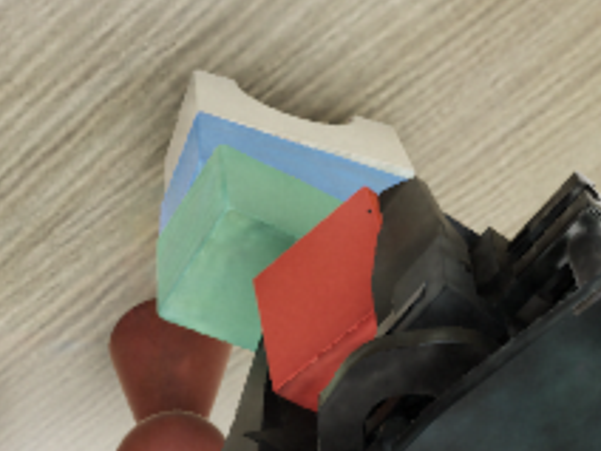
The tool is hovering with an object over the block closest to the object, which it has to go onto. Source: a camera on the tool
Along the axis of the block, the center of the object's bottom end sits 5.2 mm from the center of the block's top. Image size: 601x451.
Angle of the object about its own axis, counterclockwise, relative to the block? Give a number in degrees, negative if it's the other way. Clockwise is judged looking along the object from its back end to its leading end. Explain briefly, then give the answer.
Across its leading end, its midline runs from (306, 312) to (411, 218)
Matched to the block, that would run from (317, 317) to (400, 211)
So it's rolled about 11° clockwise
=> -11
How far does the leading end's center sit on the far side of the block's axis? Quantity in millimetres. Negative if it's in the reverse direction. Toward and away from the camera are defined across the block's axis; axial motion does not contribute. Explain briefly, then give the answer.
Leading end at (357, 266), block at (314, 314)
Gap along the axis ≈ 5.2 mm
Pushed straight on, it lands at (353, 252)
Its miss has a component of 49.6 px to the near side
Scale that way ≈ 3.98 px/mm
Offset = 49.6 / 3.98 = 12.5 mm
=> -12.5
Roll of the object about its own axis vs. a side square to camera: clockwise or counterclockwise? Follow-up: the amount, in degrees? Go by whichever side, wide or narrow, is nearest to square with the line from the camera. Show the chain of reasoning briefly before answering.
Across its leading end, its midline runs from (306, 312) to (411, 218)
Square to the camera, that would run from (286, 289) to (428, 242)
So it's rolled about 30° counterclockwise
=> Counterclockwise, 30°
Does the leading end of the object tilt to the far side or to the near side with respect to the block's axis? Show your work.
If it were straight, the object would be seen about 35° from end-on
It's seen about 42° from end-on
Its back end leans 42 - 35 = 7° to the far side, so its leading end points to the near side
=> Near side
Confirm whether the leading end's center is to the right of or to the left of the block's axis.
Right
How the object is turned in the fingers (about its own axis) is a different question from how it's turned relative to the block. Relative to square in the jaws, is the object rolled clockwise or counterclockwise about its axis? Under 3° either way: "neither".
Clockwise
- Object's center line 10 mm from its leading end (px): (369, 299)
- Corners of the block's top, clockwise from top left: (227, 204), (461, 311), (387, 406), (154, 318)
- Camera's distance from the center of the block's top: 19.3 cm
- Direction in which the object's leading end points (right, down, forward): [-0.25, -0.59, 0.76]
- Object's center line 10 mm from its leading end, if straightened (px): (367, 295)
